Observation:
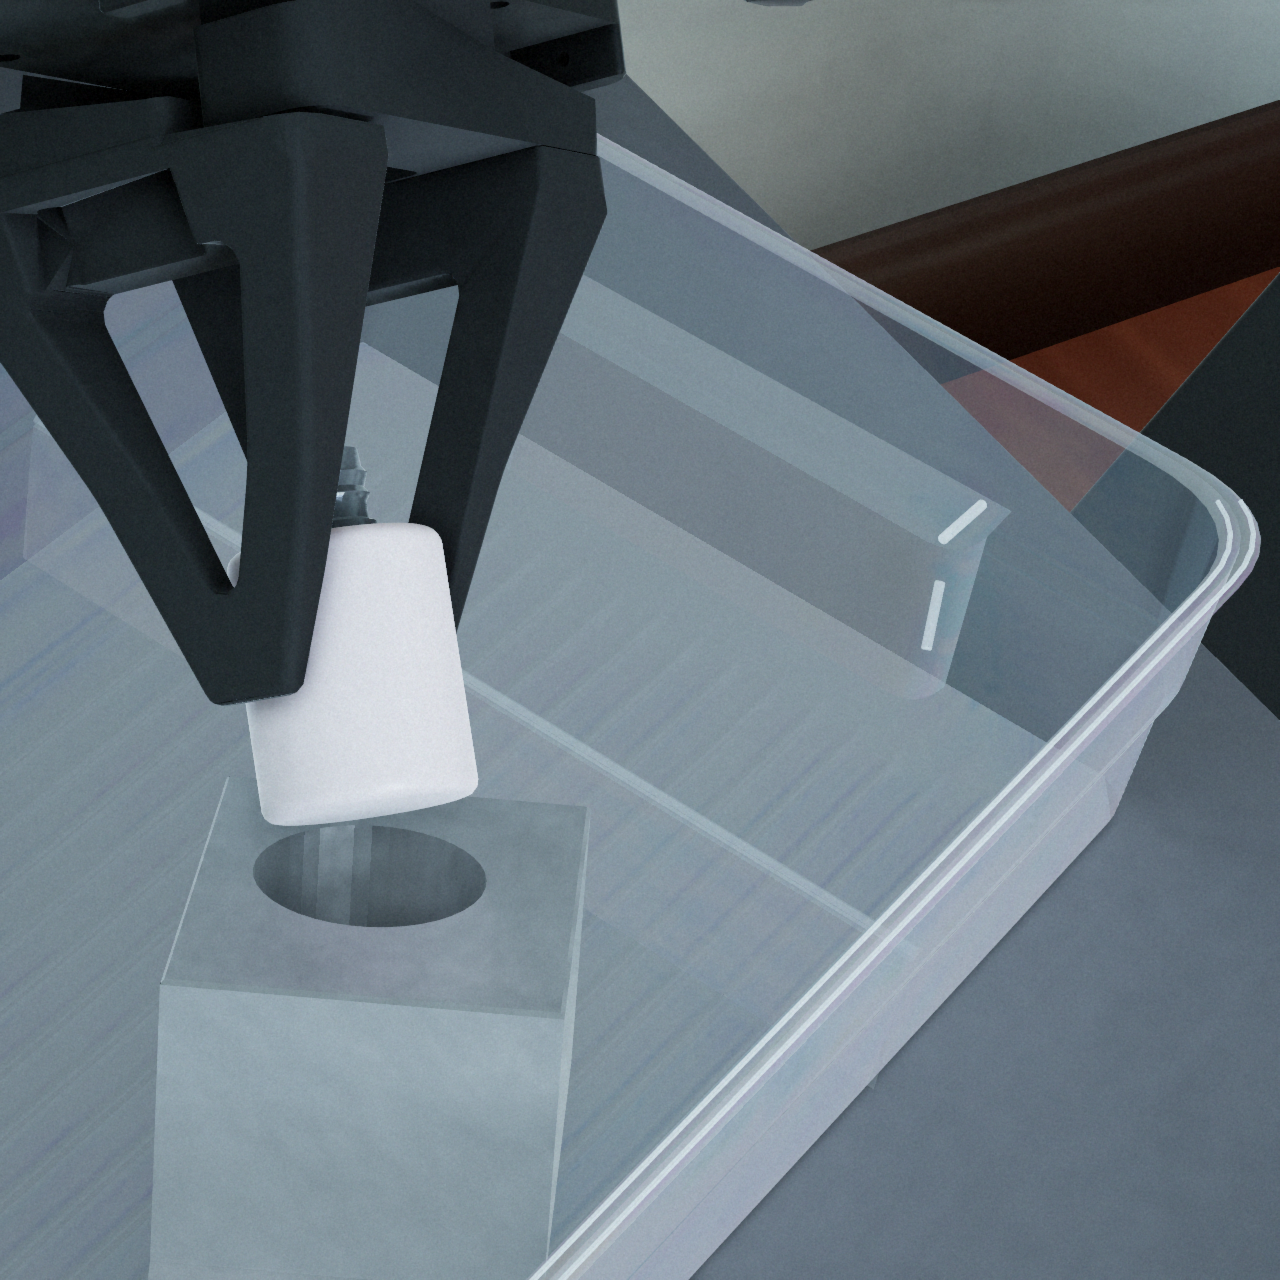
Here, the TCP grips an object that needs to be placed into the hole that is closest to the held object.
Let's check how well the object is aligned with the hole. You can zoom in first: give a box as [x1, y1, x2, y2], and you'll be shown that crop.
[30, 430, 720, 1120]
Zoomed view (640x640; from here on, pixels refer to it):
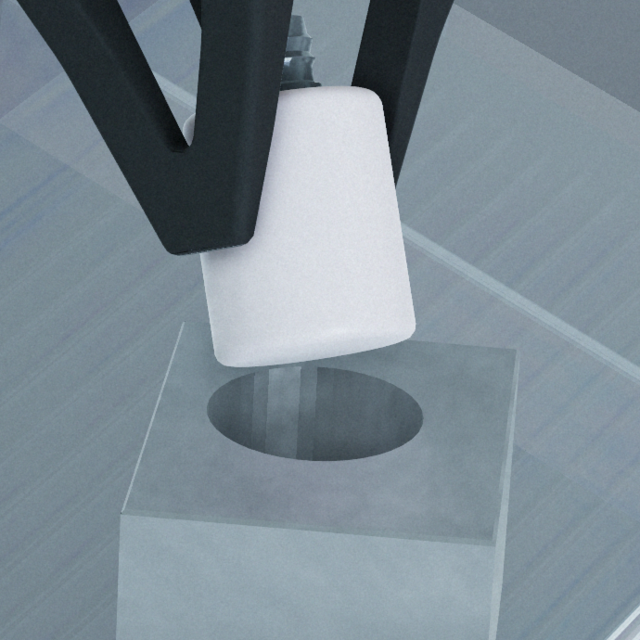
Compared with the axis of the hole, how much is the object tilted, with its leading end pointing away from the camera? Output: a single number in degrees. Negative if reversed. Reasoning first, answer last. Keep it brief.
If it were straight, the object would be seen about 65° from end-on
It's seen about 95° from end-on
Its tail end leans 95 - 65 = 30° further from the camera, so its leading end points nearer to the camera
So: -30
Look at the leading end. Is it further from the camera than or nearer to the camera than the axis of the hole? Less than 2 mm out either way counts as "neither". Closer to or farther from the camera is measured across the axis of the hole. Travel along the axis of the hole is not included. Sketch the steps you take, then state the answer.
Leading end at x=317, y=352, hole at x=315, y=412
Gap along the axis ≈ 10.0 mm
Pushed straight in, it lands at x=313, y=412
Its miss has a component of 0.4 px further from the camera
Scale that way ≈ 2.88 px/mm
Offset = 0.4 / 2.88 = 0.1 mm
So: neither
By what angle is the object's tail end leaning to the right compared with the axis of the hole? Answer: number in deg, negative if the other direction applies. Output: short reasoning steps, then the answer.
Leading end at x=317, y=352
30 mm back along its center line: x=288, y=155
If it were straight, that would be at x=327, y=166
The difference has a component of 40.8 px to the left
At about 6.74 px/mm, that's 40.8 / 6.74 = 6.1 mm
Its tail end leans asin(6.1 / 30) = 12° that way, so its leading end points to the right
So: -12
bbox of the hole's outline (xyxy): [207, 366, 422, 461]
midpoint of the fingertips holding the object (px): x=276, y=249
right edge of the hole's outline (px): x=423, y=418
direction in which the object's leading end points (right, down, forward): [0.15, 0.98, -0.11]
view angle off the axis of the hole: 64°
